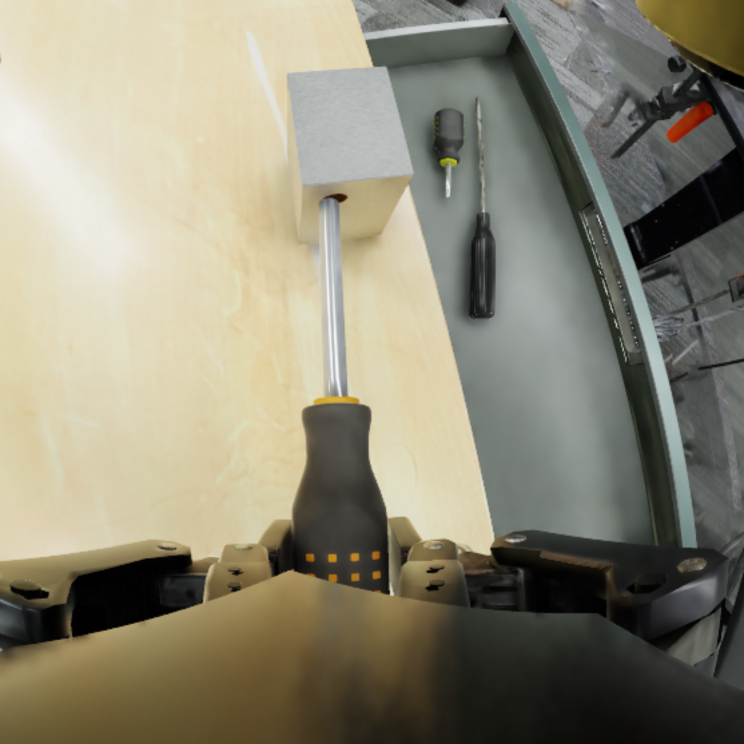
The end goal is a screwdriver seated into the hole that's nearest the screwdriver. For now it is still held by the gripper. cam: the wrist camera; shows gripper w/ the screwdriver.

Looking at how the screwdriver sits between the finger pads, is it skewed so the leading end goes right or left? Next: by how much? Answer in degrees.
0°
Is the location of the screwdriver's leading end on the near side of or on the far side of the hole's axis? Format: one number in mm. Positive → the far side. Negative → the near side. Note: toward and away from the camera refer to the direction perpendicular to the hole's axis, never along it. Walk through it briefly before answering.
Leading end at (328, 202), hole at (334, 199)
Gap along the axis ≈ 2.4 mm
Pushed straight in, it lands at (327, 196)
Its miss has a component of 3.4 px to the near side
Scale that way ≈ 0.97 px/mm
Offset = 3.4 / 0.97 = 3.5 mm
Answer: -3.5
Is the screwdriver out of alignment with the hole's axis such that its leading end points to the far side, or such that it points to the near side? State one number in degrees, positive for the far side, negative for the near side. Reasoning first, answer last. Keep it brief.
If it were straight, the screwdriver would be seen about 68° from end-on
It's seen about 58° from end-on
Its back end leans 68 - 58 = 10° to the near side, so its leading end points to the far side
Answer: 10
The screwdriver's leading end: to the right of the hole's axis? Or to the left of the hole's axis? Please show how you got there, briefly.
Leading end at (328, 202), hole at (334, 199)
Gap along the axis ≈ 2.4 mm
Pushed straight in, it lands at (327, 196)
Its miss has a component of 6.5 px left
Scale that way ≈ 2.57 px/mm
Offset = 6.5 / 2.57 = 2.5 mm
Answer: Left
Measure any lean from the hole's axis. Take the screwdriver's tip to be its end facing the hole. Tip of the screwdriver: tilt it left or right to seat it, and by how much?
Left by 6°
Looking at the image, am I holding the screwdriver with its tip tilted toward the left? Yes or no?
No
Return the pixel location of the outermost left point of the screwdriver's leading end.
(318, 203)
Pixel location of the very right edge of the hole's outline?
(347, 197)
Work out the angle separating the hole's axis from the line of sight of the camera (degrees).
68
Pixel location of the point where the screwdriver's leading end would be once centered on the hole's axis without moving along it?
(335, 204)
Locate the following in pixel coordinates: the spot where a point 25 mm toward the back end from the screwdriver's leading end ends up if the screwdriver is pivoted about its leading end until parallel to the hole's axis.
(338, 265)
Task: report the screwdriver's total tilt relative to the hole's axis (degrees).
12
